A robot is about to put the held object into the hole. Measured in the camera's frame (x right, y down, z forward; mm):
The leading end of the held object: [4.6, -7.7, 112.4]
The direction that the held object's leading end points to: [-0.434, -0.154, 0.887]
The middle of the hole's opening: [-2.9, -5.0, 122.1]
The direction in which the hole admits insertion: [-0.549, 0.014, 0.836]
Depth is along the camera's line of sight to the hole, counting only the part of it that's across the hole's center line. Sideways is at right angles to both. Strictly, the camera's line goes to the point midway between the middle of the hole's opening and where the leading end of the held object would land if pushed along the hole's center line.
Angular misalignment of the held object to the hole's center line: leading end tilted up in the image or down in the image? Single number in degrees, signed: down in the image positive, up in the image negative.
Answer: -9
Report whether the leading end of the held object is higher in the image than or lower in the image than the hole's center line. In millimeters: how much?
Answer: Higher, 2.3 mm
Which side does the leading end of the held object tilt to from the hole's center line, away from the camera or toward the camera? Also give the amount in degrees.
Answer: Away, 8°
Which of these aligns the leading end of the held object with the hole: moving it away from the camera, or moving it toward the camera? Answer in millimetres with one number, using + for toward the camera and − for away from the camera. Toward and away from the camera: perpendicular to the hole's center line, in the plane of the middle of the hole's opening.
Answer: 1.3
